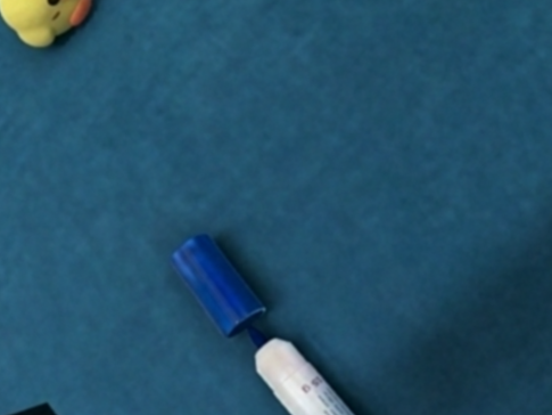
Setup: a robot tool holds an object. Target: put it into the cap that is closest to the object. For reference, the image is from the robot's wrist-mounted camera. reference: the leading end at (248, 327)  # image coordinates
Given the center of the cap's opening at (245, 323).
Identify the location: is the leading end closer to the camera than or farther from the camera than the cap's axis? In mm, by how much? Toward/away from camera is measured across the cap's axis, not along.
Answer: Farther, 1.9 mm

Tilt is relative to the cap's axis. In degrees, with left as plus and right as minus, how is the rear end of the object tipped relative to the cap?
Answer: -3°

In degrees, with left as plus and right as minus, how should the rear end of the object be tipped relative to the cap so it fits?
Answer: +3°

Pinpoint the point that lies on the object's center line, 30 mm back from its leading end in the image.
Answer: (312, 402)

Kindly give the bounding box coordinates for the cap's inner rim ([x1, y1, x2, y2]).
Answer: [227, 309, 263, 338]

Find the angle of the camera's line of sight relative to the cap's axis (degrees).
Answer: 79 deg

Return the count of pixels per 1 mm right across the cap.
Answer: 3.3
